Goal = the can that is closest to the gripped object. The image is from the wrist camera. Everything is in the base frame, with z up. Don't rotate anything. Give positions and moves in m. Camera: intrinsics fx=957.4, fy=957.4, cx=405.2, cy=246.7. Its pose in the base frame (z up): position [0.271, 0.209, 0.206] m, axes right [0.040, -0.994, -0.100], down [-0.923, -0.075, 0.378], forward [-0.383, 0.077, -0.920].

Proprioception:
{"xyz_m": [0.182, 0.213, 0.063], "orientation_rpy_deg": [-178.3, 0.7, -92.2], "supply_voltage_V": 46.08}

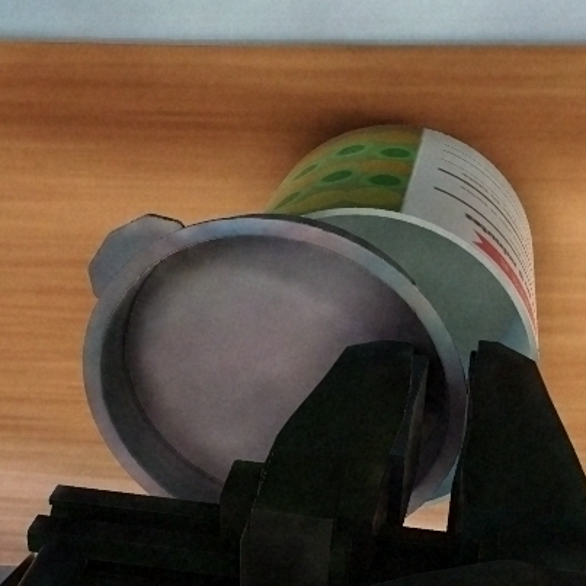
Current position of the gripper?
[0.182, 0.213, 0.063]
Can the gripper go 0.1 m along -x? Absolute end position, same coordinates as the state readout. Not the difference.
[0.082, 0.213, 0.063]
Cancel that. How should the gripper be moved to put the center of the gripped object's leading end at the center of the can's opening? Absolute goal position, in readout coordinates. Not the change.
[0.181, 0.199, 0.061]
